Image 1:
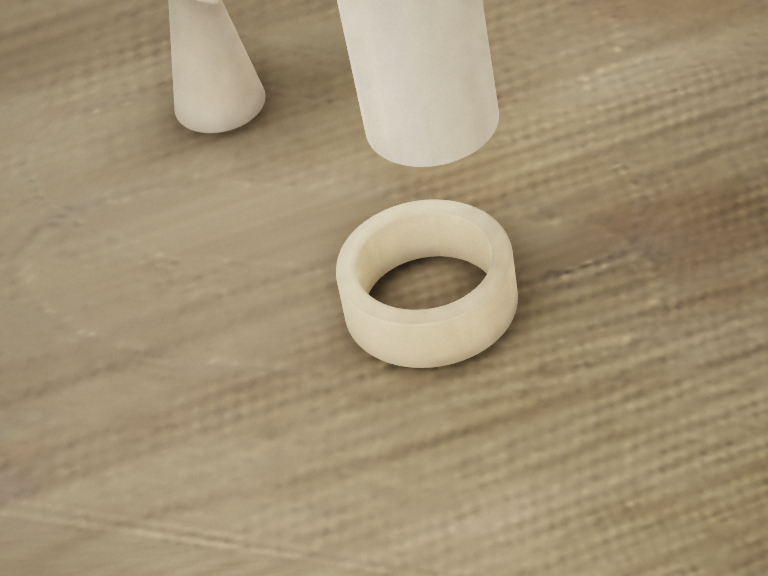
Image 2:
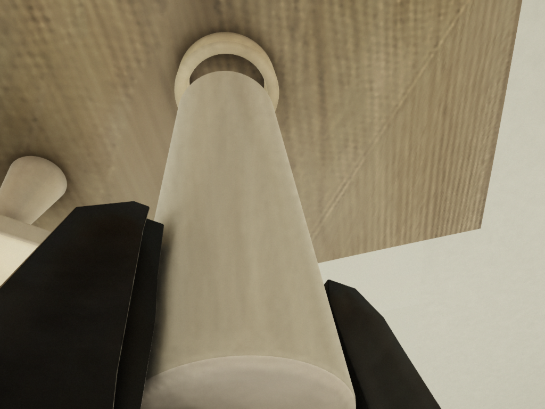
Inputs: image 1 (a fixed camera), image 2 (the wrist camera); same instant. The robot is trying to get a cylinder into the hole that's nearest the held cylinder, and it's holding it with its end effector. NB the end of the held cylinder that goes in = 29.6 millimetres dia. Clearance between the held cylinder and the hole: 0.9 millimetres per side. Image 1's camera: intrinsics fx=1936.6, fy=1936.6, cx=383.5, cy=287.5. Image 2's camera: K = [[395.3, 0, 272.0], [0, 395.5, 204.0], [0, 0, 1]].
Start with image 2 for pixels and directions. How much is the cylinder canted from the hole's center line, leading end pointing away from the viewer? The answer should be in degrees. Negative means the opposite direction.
-1

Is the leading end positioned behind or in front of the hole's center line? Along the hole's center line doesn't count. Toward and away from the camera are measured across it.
in front
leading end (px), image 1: (432, 122)
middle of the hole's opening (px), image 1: (423, 257)
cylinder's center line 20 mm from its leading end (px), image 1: (419, 50)
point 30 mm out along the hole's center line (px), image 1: (406, 161)
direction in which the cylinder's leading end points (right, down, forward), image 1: [0.15, 0.70, 0.69]
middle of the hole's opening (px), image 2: (227, 96)
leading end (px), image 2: (226, 119)
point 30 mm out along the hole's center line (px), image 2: (228, 127)
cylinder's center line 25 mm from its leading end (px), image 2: (226, 159)
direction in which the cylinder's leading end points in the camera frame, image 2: [-0.09, -0.59, 0.81]
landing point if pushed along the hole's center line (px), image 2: (226, 78)
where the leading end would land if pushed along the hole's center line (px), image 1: (452, 251)
